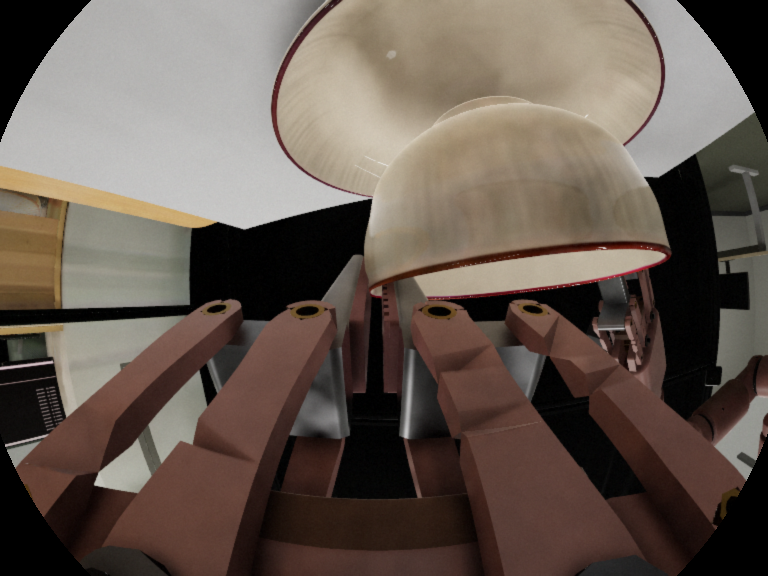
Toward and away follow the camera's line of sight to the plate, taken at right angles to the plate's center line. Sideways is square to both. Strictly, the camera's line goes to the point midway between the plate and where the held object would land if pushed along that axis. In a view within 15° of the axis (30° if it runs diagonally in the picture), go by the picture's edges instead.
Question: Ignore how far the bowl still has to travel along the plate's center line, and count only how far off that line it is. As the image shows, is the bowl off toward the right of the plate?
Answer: Yes
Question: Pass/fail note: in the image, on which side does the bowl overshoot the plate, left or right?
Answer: Right
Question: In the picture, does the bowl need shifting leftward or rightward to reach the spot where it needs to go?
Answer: It needs shifting leftward.
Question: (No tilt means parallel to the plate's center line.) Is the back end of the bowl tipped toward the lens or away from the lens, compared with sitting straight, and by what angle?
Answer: Toward the lens, 5°
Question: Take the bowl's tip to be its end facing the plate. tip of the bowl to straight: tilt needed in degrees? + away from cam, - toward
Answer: -5°
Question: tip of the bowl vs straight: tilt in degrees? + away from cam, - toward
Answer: +5°
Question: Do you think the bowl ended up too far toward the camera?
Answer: Yes
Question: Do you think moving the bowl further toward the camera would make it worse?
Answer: Yes
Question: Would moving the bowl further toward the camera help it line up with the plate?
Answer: No
